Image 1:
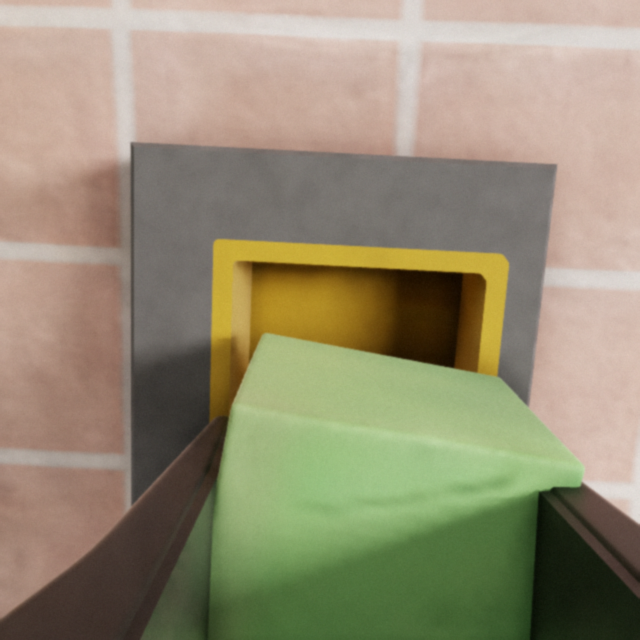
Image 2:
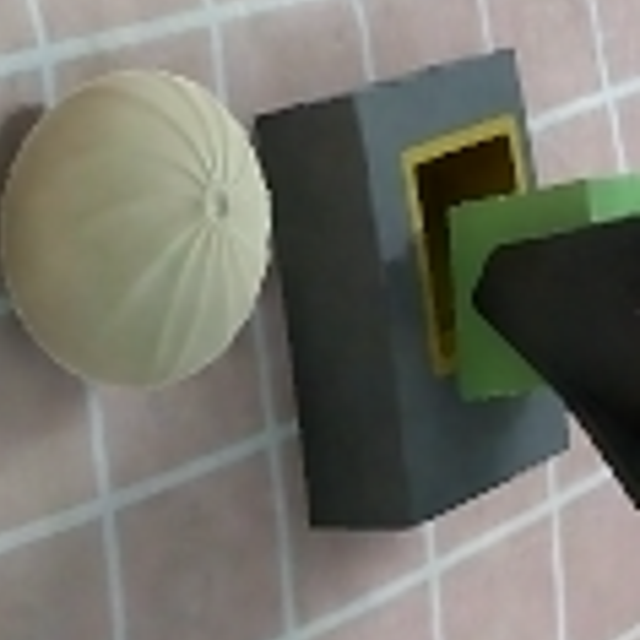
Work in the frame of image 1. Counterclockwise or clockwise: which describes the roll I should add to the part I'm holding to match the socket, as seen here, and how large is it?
Counterclockwise, 8°.
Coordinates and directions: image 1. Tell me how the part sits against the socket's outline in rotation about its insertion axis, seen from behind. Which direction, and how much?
Clockwise, 8 degrees
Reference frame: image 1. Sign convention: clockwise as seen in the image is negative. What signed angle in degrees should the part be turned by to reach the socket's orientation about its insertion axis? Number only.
8
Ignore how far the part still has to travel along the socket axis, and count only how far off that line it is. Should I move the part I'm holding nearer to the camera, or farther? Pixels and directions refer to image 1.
I should move it nearer.
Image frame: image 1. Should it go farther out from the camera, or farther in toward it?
Farther in toward the camera, 10.9 mm.
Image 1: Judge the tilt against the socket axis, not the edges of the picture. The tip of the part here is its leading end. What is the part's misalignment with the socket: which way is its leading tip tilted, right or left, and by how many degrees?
Left, 3 degrees
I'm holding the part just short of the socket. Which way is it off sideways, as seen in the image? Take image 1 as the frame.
Right.
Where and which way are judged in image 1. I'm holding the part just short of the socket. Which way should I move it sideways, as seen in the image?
Left.
